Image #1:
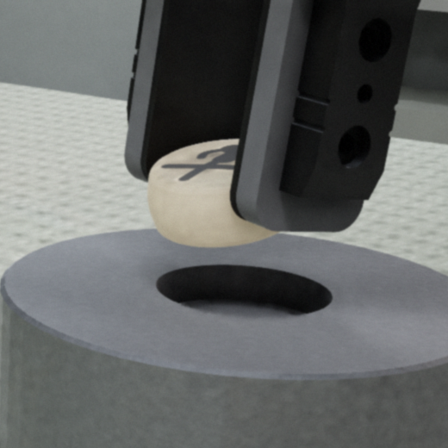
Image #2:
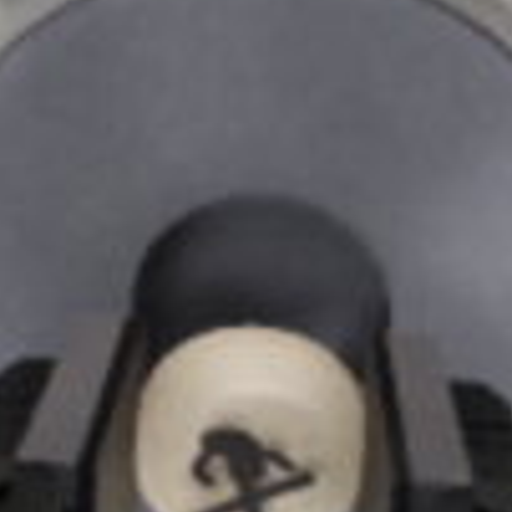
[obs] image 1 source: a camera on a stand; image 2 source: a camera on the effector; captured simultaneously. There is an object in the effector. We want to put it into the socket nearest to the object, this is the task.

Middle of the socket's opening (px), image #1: (243, 289)
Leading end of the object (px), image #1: (226, 222)
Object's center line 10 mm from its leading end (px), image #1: (220, 165)
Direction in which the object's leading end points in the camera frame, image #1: [0.14, 0.91, 0.39]
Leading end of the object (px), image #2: (253, 405)
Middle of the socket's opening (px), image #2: (260, 315)
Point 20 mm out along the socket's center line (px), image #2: (253, 405)
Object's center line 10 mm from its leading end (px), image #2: (248, 472)
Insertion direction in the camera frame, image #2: [0.00, -0.41, 0.91]
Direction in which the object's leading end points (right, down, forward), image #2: [0.01, -0.60, 0.80]
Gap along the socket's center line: 12 mm
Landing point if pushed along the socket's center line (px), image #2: (256, 351)
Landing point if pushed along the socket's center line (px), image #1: (221, 292)
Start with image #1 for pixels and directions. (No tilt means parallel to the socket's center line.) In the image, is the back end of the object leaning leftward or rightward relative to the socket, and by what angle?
Leftward, 10°
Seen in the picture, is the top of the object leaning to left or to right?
left
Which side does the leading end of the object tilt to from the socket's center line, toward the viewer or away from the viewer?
Away
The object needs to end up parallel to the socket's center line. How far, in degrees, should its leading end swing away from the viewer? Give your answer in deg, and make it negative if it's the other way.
-8
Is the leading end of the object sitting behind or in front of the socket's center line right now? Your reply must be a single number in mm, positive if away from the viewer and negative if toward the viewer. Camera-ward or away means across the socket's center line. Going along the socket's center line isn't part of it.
-3
